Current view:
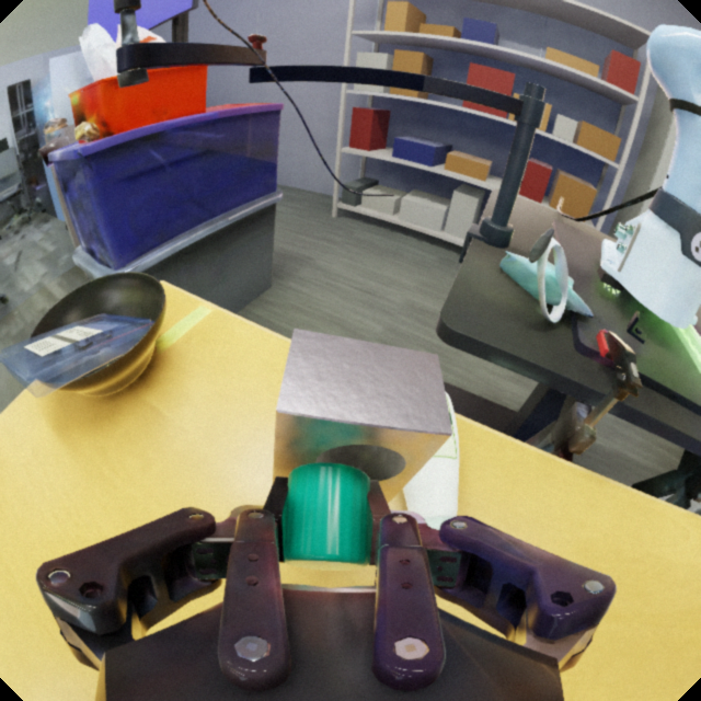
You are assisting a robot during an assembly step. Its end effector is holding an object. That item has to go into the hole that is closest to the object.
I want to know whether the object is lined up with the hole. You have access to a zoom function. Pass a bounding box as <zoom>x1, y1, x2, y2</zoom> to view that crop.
<zoom>220, 350, 480, 610</zoom>
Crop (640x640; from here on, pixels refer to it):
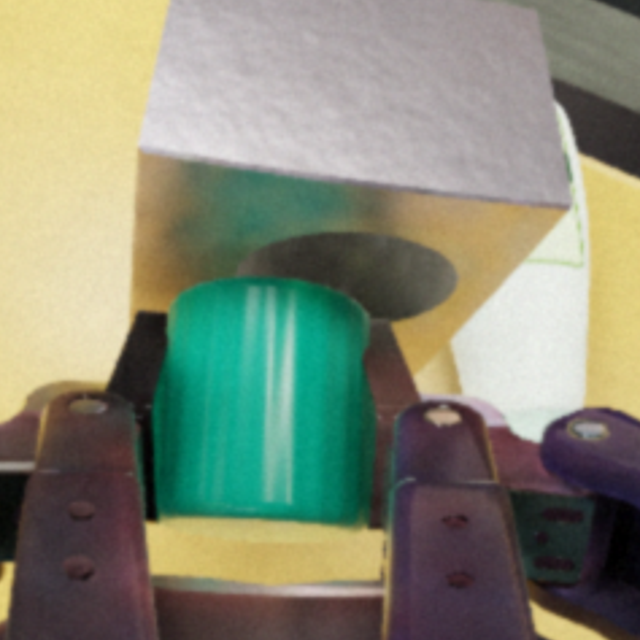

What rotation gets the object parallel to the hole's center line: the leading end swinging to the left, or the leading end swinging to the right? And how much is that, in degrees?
Right, 1°

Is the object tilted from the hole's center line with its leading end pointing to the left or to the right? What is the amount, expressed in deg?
Left, 1°

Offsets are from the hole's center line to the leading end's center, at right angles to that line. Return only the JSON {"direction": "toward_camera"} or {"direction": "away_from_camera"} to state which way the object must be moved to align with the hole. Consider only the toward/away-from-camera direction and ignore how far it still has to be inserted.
{"direction": "toward_camera"}

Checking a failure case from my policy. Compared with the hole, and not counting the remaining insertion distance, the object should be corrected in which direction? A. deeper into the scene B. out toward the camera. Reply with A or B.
B

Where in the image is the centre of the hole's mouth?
(346, 284)

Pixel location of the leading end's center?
(269, 314)

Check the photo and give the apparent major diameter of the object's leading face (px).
200 px

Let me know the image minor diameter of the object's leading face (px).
76 px

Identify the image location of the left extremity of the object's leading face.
(170, 308)

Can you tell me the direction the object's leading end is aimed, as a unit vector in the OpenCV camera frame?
[0.02, -0.71, 0.70]

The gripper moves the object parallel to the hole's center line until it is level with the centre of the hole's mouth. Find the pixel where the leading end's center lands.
(270, 297)

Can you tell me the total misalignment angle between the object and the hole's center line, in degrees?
1°
